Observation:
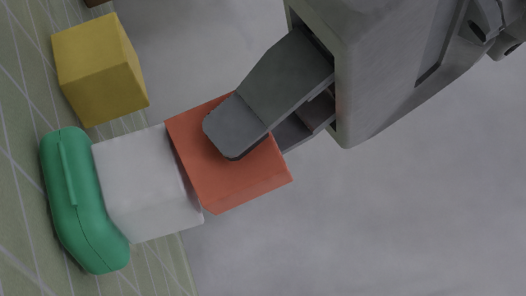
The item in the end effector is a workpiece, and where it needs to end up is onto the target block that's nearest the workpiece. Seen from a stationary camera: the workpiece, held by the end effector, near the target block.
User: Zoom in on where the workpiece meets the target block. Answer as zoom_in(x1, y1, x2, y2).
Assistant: zoom_in(100, 86, 310, 296)
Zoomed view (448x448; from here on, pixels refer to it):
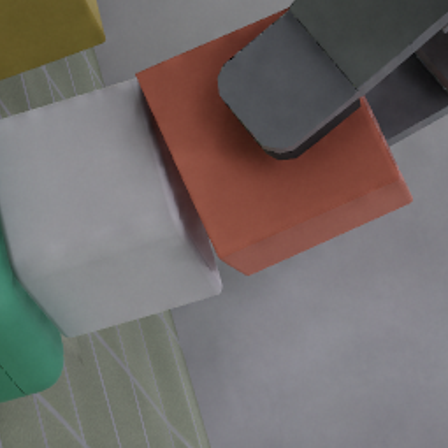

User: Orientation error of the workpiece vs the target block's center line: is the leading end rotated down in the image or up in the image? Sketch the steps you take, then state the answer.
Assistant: Leading end at (190, 179)
30 mm back along its center line: (344, 107)
If it were straight, that would be at (350, 121)
The difference has a component of 15.3 px up in the image
At about 5.67 px/mm, that's 15.3 / 5.67 = 2.7 mm
Its back end leans asin(2.7 / 30) = 5° that way, so its leading end points down in the image
Answer: down

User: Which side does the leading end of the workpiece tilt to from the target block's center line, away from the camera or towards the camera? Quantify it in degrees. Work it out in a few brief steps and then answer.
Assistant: If it were straight, the workpiece would be seen about 84° from end-on
It's seen about 86° from end-on
Its back end leans 86 - 84 = 2° away from the camera, so its leading end points towards the camera
Answer: towards, 2 degrees

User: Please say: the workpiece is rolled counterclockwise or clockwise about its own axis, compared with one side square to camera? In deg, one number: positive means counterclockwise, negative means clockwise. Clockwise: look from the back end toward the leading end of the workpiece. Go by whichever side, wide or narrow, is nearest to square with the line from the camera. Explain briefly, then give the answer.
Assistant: Across its leading end, its midline runs from (150, 90) to (231, 269)
Square to the camera, that would run from (148, 88) to (233, 269)
So it's rolled about 11° clockwise
Answer: -11

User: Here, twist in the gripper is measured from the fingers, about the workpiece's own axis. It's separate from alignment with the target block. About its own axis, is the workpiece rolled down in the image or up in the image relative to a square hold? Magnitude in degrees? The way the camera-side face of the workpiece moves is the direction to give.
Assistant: 0 degrees

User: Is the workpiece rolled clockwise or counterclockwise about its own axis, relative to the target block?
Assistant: counterclockwise
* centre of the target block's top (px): (182, 184)
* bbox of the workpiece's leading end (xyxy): [134, 72, 244, 279]
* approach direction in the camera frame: [-0.94, 0.34, 0.03]
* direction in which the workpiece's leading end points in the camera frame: [-0.90, 0.43, 0.00]
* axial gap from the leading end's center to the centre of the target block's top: 1.9 mm
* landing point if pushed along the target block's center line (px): (180, 183)
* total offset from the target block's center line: 1.9 mm
